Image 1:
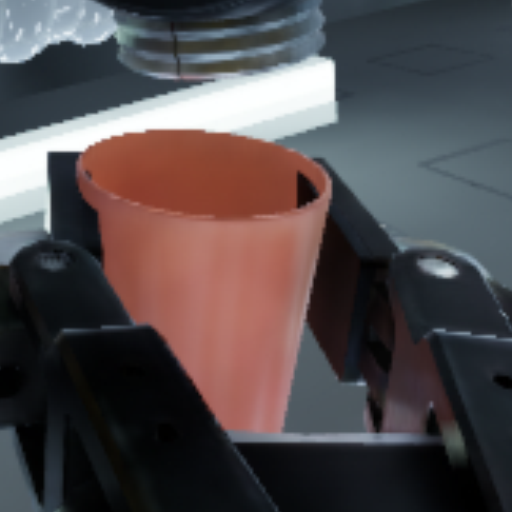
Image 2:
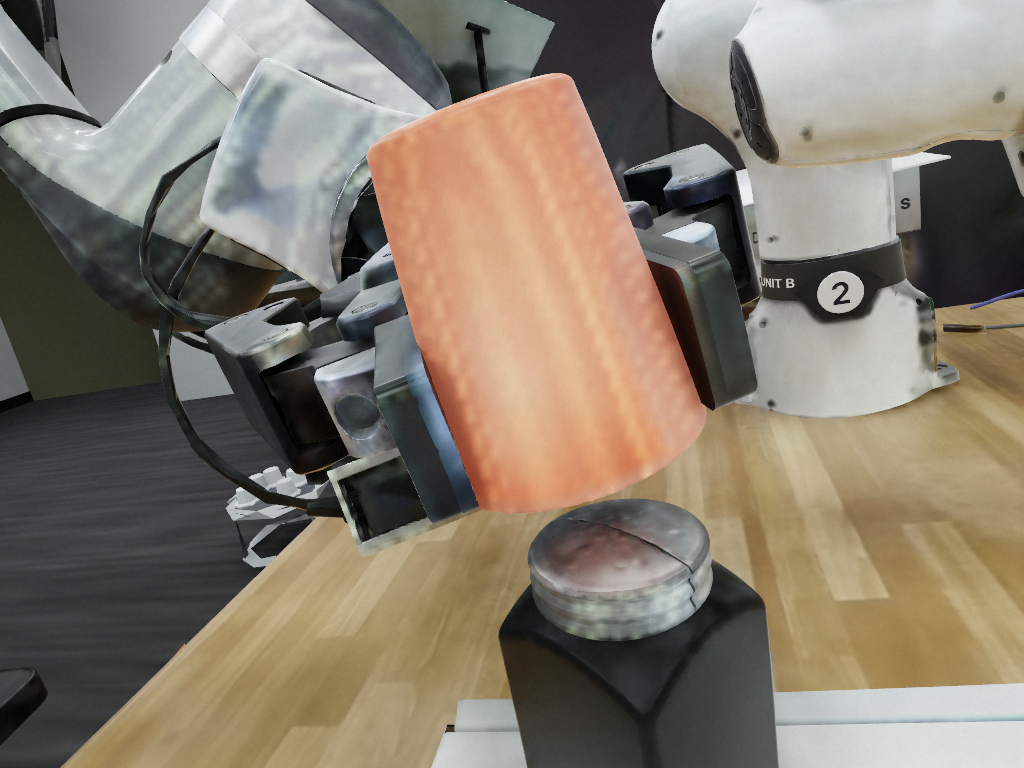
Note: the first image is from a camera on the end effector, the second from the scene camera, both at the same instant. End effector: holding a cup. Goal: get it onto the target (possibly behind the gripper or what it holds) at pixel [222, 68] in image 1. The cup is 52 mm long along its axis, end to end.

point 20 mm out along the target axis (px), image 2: (592, 413)
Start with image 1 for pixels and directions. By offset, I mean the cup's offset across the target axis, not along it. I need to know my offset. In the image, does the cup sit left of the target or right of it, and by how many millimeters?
Left of it, 5 mm
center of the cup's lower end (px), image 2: (578, 444)
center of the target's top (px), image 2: (611, 523)
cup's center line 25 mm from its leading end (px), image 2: (528, 296)
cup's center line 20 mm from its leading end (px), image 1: (195, 277)
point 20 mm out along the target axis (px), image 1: (233, 189)
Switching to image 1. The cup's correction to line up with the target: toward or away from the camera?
Toward
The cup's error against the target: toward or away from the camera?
Away
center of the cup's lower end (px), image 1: (201, 165)
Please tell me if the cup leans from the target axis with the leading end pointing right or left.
right
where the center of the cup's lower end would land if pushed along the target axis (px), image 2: (595, 539)
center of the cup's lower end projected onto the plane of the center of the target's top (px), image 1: (191, 65)
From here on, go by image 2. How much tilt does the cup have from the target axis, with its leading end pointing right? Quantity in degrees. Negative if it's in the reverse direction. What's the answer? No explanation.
8
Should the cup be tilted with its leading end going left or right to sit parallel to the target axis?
left
